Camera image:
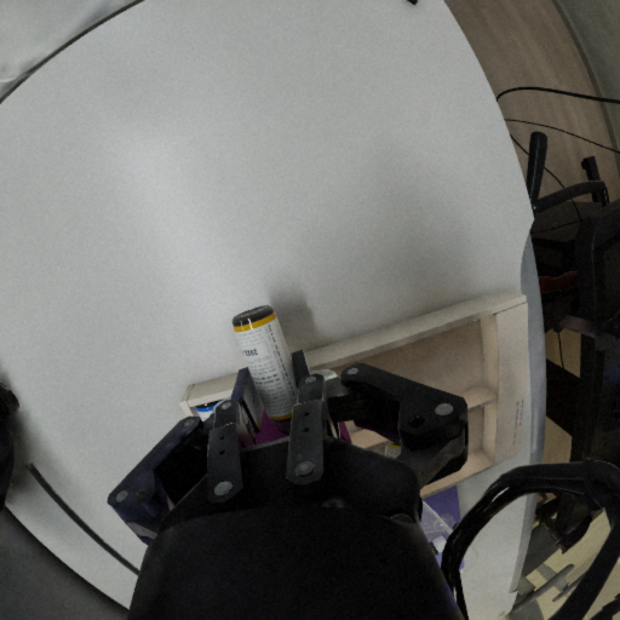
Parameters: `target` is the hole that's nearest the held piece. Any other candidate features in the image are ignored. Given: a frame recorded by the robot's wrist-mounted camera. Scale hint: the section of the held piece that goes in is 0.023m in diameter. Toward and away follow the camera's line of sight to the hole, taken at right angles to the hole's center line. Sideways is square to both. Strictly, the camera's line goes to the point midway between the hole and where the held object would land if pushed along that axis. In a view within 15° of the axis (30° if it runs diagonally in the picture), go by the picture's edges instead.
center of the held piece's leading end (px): (293, 423)
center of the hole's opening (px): (295, 419)
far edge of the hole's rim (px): (290, 406)
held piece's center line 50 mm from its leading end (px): (263, 346)
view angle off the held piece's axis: 61°
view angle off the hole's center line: 41°
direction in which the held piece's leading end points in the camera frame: [0.30, 0.94, 0.19]
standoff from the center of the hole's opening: 5 mm
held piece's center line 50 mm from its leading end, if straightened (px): (265, 361)
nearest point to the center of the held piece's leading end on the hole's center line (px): (293, 414)
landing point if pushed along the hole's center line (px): (295, 428)

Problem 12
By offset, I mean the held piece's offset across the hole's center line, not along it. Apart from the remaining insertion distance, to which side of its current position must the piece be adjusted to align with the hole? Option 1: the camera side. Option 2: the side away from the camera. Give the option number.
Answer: 2

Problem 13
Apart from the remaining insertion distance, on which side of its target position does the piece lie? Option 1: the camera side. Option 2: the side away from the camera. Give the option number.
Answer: 1

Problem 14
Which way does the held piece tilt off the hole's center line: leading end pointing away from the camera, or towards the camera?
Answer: towards

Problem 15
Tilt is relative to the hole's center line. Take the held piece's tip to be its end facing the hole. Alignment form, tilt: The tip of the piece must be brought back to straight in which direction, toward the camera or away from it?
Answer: The tip must be brought back 21° away from the camera.
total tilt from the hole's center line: 21°
